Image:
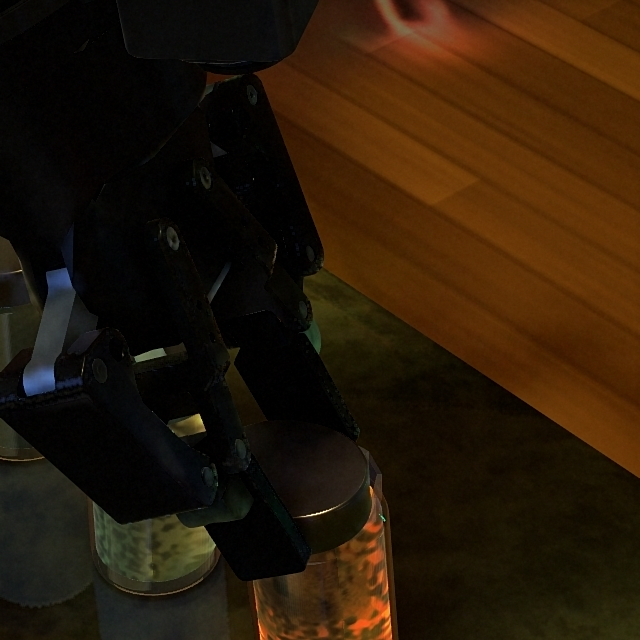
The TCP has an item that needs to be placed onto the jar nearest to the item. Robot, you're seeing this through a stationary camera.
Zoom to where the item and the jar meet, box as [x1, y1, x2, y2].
[150, 340, 450, 640]
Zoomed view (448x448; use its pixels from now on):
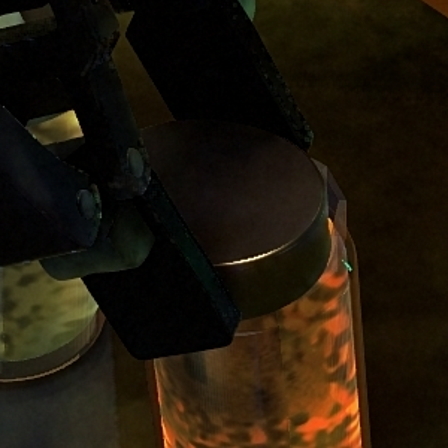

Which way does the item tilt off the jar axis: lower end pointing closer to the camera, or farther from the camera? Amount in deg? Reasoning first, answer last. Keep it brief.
Lower end at (207, 243)
10 mm back along its center line: (207, 201)
If it were straight, that would be at (206, 203)
The difference has a component of 1.9 px farther from the camera
At about 3.66 px/mm, that's 1.9 / 3.66 = 0.5 mm
Its rear end leans asin(0.5 / 10) = 3° that way, so its lower end points closer to the camera
Answer: Closer, 3 deg

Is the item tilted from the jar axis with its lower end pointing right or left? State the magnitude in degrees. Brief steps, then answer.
Lower end at (207, 243)
10 mm back along its center line: (207, 201)
If it were straight, that would be at (206, 203)
The difference has a component of 0.9 px right
At about 5.46 px/mm, that's 0.9 / 5.46 = 0.2 mm
Its rear end leans asin(0.2 / 10) = 1° that way, so its lower end points left
Answer: Left, 1 deg

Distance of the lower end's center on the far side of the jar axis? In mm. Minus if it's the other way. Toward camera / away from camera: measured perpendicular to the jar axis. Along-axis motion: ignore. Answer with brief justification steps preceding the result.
Lower end at (207, 243), jar at (240, 206)
Gap along the axis ≈ 3.2 mm
Pushed straight on, it lands at (207, 256)
Its miss has a component of 49.4 px closer to the camera
Scale that way ≈ 3.62 px/mm
Offset = 49.4 / 3.62 = 13.6 mm
Answer: -13.6

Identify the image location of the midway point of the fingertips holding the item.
(235, 255)

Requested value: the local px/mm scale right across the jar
5.3

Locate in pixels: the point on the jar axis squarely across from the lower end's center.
(240, 193)

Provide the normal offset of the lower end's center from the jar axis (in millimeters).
15.1 mm
